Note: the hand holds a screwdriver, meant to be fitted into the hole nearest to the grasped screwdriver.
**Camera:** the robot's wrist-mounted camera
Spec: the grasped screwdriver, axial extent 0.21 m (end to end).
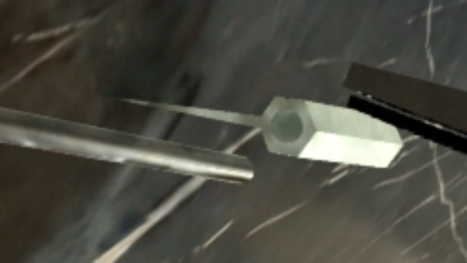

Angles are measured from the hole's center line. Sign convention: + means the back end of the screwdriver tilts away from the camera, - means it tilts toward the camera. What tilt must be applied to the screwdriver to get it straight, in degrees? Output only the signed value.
-3

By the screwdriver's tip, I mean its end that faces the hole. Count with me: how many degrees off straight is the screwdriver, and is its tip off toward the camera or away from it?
3 degrees, toward the camera.

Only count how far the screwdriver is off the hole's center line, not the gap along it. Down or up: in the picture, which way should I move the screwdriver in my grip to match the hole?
up

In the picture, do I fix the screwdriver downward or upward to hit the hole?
Fix it upward in the picture.

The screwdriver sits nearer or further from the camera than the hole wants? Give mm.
Further, 2 mm.

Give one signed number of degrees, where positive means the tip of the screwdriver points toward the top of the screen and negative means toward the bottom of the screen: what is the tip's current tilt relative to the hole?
-3

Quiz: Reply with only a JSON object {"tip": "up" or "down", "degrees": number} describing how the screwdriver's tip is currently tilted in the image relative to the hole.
{"tip": "down", "degrees": 3}

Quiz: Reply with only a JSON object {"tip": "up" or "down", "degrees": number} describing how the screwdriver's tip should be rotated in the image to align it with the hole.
{"tip": "up", "degrees": 3}
